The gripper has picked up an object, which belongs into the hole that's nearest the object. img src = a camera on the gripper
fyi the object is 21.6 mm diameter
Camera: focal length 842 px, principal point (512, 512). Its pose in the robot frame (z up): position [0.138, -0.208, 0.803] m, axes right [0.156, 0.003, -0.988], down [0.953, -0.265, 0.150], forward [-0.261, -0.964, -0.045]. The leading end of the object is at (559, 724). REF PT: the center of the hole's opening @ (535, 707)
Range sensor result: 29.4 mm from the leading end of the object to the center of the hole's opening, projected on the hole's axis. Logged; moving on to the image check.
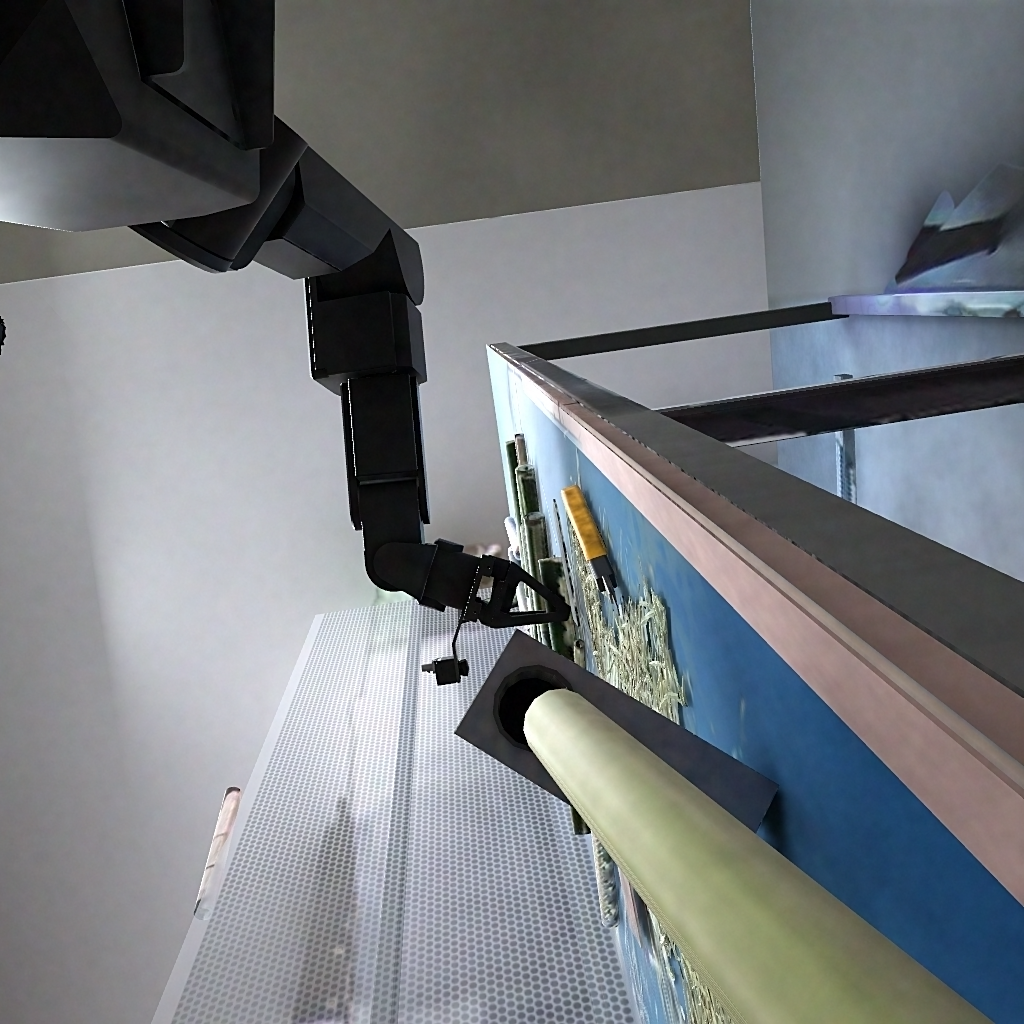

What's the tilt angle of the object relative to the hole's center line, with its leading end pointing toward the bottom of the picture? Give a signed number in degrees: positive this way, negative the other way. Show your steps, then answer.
Leading end at (559, 724)
50 mm back along its center line: (606, 773)
If it were straight, that would be at (571, 720)
The difference has a component of 53.4 px toward the bottom of the picture
At about 4.35 px/mm, that's 53.4 / 4.35 = 12.3 mm
Its rear end leans asin(12.3 / 50) = 14° that way, so its leading end points toward the top of the picture
=> -14
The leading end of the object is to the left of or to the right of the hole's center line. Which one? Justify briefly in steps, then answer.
Leading end at (559, 724), hole at (535, 707)
Gap along the axis ≈ 29.4 mm
Pushed straight in, it lands at (553, 726)
Its miss has a component of 18.4 px right
Scale that way ≈ 3.02 px/mm
Offset = 18.4 / 3.02 = 6.1 mm
=> right
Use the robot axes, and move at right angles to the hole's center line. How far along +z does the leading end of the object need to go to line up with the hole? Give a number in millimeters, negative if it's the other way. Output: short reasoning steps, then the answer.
Move right ≈ -6.1 mm, along [0.16, 0.00, -0.99]
Move toward the bottom of the picture ≈ -6.1 mm, along [0.99, 0.00, 0.16]
z: -6.1 × -0.99 + -6.1 × 0.16 = 5.1 mm
=> 5.1
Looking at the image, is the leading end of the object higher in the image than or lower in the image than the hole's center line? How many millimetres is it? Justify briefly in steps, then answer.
Leading end at (559, 724), hole at (535, 707)
Gap along the axis ≈ 29.4 mm
Pushed straight in, it lands at (553, 726)
Its miss has a component of 18.9 px toward the bottom of the picture
Scale that way ≈ 3.11 px/mm
Offset = 18.9 / 3.11 = 6.1 mm
=> lower, 6.1 mm
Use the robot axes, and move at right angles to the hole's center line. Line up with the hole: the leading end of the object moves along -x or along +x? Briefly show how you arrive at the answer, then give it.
Move right ≈ -6.1 mm, along [0.16, 0.00, -0.99]
Move toward the bottom of the picture ≈ -6.1 mm, along [0.99, 0.00, 0.16]
x: -6.1 × 0.16 + -6.1 × 0.99 = -7.0 mm
=> -x
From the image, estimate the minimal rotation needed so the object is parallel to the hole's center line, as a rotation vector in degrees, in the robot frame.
[7, 0, 16]
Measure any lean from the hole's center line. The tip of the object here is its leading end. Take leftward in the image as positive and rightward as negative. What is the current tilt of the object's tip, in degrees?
10°
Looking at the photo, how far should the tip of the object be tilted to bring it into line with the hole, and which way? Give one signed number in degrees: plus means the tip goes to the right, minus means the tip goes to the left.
10°
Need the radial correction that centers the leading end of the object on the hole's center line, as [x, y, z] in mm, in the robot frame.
[-7.0, 0.0, 5.1]
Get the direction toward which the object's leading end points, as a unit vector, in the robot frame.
[-0.27, -0.95, 0.13]
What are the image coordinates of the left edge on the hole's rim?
(497, 707)
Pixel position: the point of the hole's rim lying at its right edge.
(573, 707)
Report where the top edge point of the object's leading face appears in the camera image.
(560, 688)
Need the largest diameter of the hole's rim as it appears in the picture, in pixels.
77 px
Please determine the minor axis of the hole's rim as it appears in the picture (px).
74 px
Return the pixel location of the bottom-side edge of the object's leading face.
(557, 761)
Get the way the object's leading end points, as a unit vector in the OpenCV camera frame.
[-0.17, 0.02, 0.99]
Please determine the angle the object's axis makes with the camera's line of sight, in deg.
18°
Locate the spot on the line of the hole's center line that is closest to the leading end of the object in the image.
(538, 703)
